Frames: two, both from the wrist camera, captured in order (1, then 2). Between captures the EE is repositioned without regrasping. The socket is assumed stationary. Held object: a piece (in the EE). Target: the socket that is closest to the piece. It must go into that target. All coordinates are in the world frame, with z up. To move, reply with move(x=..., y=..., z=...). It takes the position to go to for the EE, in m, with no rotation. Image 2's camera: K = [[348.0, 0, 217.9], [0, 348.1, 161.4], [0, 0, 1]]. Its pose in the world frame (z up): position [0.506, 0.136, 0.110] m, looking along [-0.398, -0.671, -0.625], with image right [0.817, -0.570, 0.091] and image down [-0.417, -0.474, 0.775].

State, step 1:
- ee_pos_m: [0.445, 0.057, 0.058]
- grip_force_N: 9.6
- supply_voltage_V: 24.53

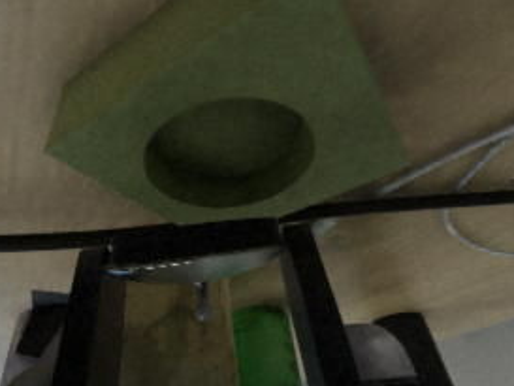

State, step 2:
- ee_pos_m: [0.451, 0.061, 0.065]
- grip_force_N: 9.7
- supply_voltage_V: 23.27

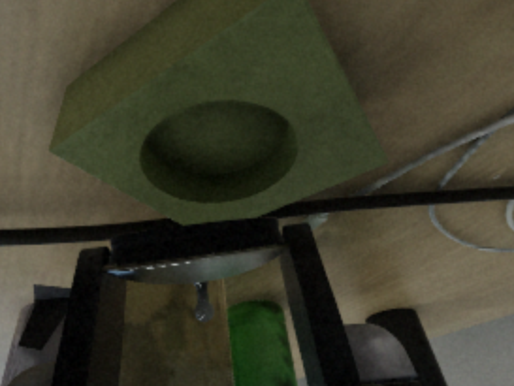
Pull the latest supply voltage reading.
23.27 V

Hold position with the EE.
move(x=0.451, y=0.061, z=0.065)
